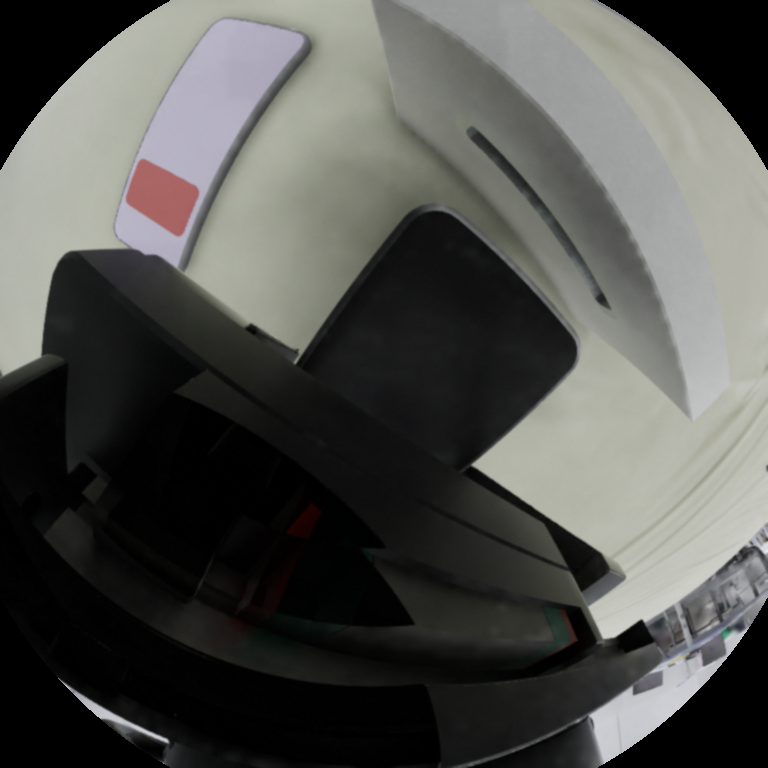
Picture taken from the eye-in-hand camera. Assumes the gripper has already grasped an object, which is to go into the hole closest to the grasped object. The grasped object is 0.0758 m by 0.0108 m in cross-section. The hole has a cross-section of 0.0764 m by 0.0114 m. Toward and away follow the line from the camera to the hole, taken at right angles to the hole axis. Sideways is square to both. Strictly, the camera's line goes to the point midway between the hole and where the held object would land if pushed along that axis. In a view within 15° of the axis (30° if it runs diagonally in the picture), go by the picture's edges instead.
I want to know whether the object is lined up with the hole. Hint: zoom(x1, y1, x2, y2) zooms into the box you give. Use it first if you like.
zoom(250, 100, 710, 560)
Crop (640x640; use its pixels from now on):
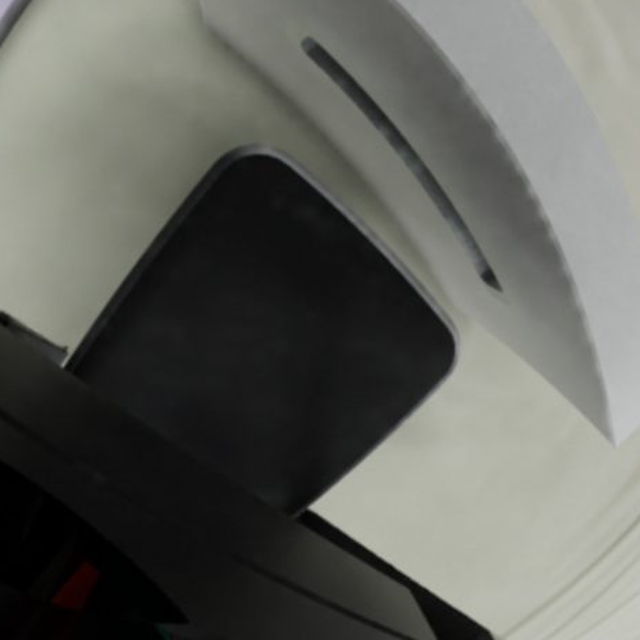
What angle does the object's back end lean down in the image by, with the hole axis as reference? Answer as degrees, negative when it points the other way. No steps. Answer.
7
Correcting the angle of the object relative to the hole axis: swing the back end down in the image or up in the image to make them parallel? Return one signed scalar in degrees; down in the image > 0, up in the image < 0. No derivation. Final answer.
-7
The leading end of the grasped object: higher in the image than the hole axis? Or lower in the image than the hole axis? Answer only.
Lower
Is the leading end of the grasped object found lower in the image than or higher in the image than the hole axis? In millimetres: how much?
Lower, 7.0 mm
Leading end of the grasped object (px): (379, 239)
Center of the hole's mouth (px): (416, 166)
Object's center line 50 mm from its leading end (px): (237, 395)
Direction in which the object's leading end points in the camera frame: [0.61, -0.69, -0.40]
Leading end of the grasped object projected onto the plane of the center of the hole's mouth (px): (439, 188)
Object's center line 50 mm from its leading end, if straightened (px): (221, 376)
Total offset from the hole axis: 7.4 mm
